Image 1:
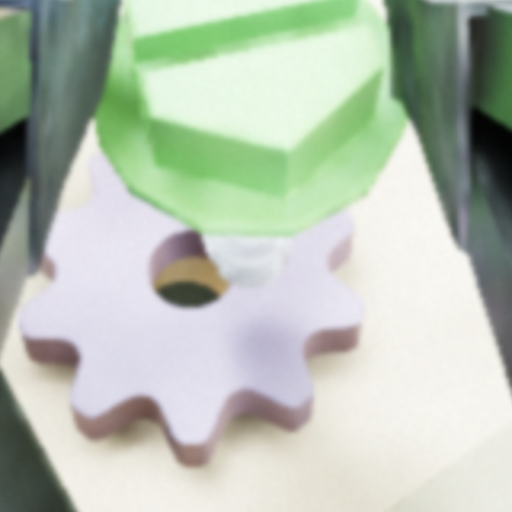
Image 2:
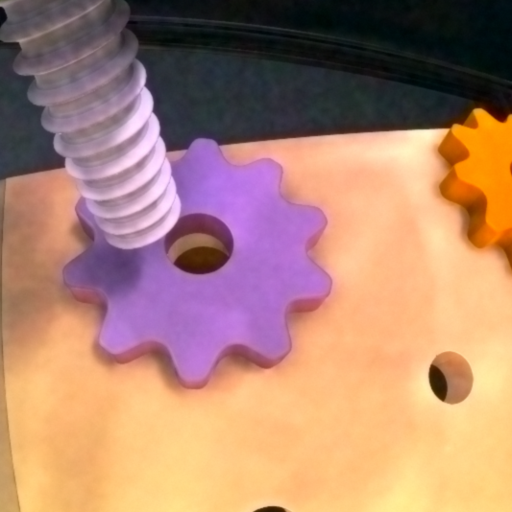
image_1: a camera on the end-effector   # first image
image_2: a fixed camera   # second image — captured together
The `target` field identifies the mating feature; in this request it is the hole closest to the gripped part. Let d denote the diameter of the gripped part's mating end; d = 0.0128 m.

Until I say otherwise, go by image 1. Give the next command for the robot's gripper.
Swing the gripped part's top 9 degrees away from the camera, pivoting on its leading end. Shift the gripped part 8.7 mm left and 7.1 mm away from the camera. Then guide it straight in.
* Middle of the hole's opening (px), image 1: (191, 267)
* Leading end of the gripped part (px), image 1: (250, 251)
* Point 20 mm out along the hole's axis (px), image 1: (186, 196)
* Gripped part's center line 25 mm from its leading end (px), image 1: (252, 176)
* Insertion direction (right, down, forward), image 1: [-0.01, 0.70, 0.72]
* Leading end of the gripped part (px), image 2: (139, 224)
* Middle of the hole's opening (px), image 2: (199, 242)
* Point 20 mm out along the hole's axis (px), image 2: (202, 181)
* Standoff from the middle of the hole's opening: 16.4 mm
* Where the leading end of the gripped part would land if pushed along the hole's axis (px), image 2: (147, 268)
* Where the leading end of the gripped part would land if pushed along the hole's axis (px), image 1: (249, 307)
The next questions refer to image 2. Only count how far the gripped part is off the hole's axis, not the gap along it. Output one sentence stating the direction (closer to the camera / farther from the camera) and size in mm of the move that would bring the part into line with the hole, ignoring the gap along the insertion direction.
Move it 4.9 mm farther from the camera.
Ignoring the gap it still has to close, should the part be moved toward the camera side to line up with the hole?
No
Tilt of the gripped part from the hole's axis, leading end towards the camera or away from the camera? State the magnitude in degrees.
4 degrees towards
